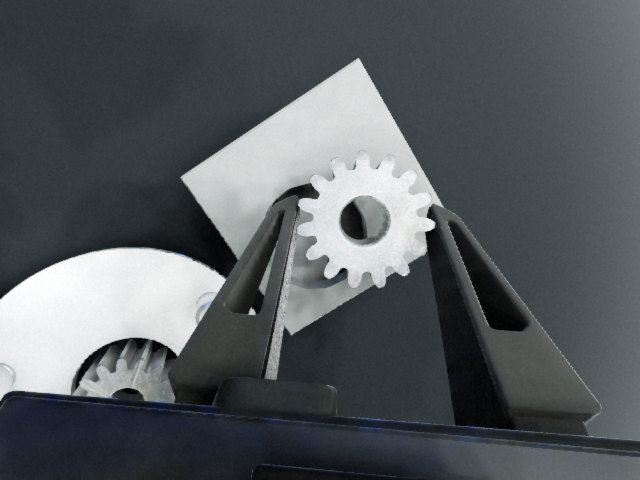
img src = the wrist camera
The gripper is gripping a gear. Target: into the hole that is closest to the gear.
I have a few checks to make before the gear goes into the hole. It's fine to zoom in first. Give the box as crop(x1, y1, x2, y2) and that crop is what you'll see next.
crop(250, 20, 550, 320)
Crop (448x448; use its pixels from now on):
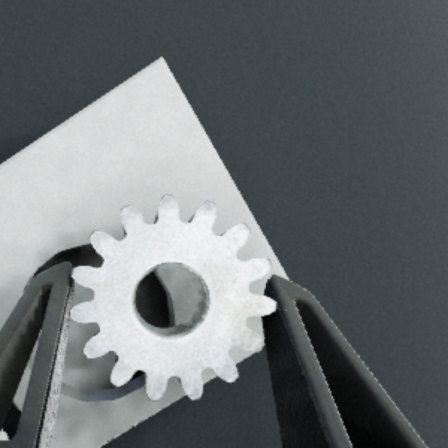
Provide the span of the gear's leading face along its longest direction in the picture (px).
169
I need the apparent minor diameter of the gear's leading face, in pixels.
167
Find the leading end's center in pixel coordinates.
(164, 298)
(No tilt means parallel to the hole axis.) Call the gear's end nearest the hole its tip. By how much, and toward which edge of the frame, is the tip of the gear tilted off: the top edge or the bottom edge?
6° toward the bottom edge
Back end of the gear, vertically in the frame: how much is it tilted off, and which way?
6°, up
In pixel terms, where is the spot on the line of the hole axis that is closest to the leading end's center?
(96, 336)
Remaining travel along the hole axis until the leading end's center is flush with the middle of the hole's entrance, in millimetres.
Can't tell exactly from nearly end-on: about 14 to 30 mm. A side view would settle it.
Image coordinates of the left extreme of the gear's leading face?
(80, 298)
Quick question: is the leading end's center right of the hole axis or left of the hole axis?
right
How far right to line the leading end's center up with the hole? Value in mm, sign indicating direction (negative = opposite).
-17
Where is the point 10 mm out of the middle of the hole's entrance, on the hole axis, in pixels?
(96, 331)
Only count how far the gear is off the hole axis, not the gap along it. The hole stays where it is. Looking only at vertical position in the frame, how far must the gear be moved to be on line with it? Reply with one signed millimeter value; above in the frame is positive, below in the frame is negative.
-9 mm
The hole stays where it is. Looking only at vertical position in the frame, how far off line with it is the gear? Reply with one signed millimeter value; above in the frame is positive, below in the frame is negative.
+9 mm
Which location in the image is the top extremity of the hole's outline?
(95, 243)
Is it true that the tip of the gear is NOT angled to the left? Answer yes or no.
yes
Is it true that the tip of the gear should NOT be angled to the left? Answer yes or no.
no
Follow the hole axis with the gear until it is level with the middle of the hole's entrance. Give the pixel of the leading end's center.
(156, 291)
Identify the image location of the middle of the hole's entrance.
(95, 324)
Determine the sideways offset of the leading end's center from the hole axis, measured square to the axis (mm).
20
